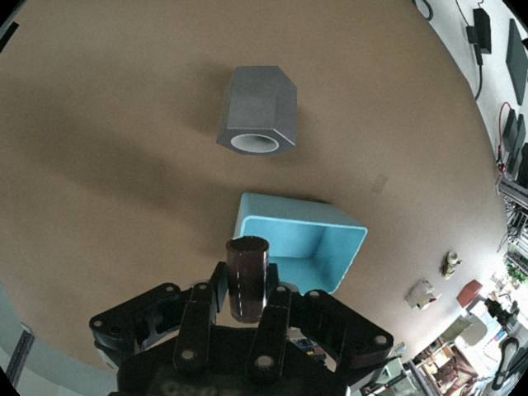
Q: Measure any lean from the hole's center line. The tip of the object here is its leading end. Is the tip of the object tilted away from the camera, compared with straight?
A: No
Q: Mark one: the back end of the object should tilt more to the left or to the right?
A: left
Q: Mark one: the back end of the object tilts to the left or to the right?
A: right
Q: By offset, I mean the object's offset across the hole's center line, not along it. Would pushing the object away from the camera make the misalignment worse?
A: No
